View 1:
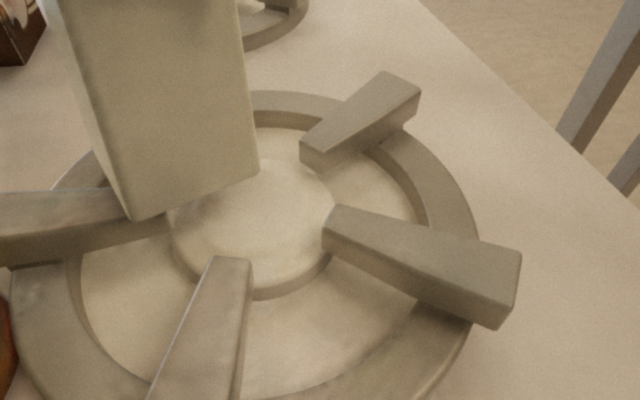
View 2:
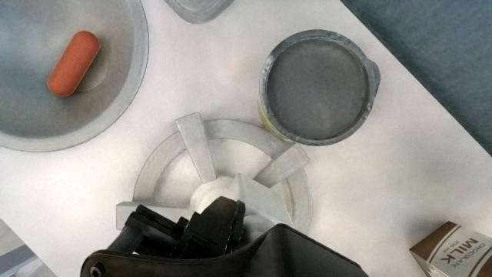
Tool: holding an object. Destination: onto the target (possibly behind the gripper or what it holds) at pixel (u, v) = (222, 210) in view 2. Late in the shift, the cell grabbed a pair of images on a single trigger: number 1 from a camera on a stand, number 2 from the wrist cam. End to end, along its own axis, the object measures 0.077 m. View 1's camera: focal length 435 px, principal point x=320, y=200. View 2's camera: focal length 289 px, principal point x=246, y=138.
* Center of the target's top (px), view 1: x=254, y=206
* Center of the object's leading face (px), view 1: x=176, y=160
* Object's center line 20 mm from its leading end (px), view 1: x=159, y=92
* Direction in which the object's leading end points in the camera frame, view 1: [-0.03, 0.72, 0.69]
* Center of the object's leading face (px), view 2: x=248, y=206
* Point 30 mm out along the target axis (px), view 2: x=218, y=223
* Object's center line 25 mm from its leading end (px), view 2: x=250, y=219
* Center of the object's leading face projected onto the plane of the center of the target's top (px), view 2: x=247, y=200
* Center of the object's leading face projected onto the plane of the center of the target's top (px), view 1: x=188, y=201
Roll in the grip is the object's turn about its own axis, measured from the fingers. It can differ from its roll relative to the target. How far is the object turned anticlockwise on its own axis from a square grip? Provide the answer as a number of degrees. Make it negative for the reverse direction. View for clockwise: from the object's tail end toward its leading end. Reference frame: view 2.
0
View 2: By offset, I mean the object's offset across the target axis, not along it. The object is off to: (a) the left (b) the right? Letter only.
b
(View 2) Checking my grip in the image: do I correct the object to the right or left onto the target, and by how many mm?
Left, 18 mm
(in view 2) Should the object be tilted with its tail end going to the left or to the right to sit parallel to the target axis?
Left
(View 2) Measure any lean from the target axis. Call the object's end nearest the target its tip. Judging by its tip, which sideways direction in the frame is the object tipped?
Left
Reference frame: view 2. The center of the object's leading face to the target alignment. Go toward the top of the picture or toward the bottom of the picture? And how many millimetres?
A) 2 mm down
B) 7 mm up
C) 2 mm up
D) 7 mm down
D
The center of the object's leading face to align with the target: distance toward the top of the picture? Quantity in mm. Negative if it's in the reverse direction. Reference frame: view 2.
-7
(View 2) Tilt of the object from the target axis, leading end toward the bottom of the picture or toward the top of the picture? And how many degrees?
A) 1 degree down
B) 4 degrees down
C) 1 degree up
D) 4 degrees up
D
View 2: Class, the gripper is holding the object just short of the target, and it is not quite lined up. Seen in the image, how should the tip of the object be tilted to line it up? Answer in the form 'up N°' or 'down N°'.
down 4°
